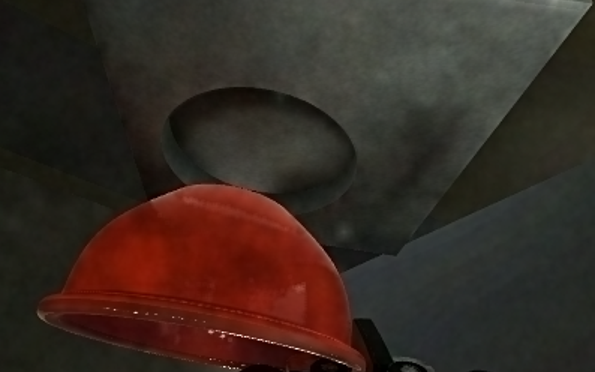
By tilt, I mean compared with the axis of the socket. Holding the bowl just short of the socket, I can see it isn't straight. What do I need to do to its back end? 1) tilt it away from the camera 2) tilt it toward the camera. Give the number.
2
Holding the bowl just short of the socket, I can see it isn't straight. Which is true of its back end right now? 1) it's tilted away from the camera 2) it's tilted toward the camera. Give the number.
1
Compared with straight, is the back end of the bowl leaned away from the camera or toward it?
Away from the camera
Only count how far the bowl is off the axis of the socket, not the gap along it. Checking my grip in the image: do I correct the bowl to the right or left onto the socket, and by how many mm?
Right, 6.3 mm
